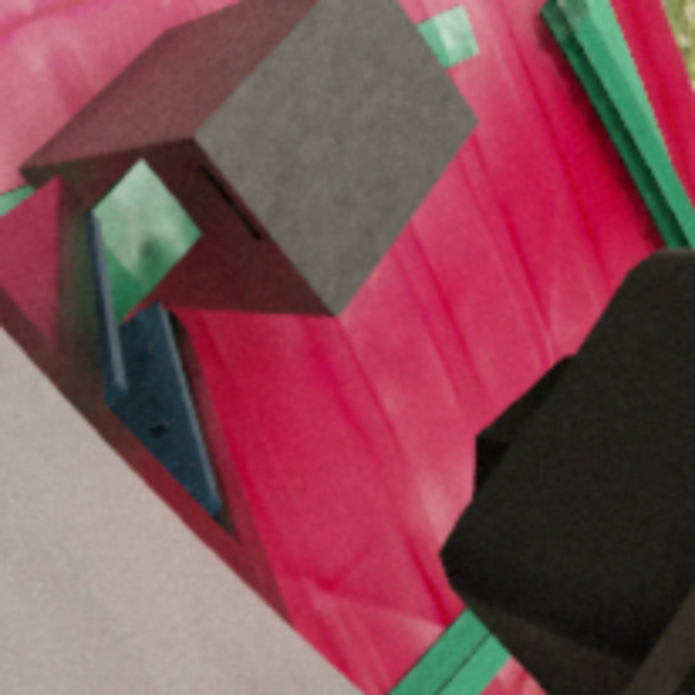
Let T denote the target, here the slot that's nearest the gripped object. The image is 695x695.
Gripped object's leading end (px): (170, 197)
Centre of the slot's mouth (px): (231, 203)
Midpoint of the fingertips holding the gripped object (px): (74, 295)
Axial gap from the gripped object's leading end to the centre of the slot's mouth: 7.4 mm
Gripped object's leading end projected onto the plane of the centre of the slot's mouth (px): (200, 165)
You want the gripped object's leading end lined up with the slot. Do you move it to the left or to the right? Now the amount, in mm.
Right, 7.8 mm
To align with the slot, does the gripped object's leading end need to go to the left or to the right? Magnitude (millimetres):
Right, 7.8 mm
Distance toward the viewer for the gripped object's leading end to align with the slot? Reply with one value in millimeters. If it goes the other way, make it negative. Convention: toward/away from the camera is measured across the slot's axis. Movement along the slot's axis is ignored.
-2.5
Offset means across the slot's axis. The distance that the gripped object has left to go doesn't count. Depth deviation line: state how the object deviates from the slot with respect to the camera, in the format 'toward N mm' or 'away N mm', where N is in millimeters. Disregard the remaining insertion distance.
toward 2.5 mm
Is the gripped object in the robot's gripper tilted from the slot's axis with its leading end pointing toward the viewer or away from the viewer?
Away
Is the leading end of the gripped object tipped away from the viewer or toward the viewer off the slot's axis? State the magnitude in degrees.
Away, 4.0°
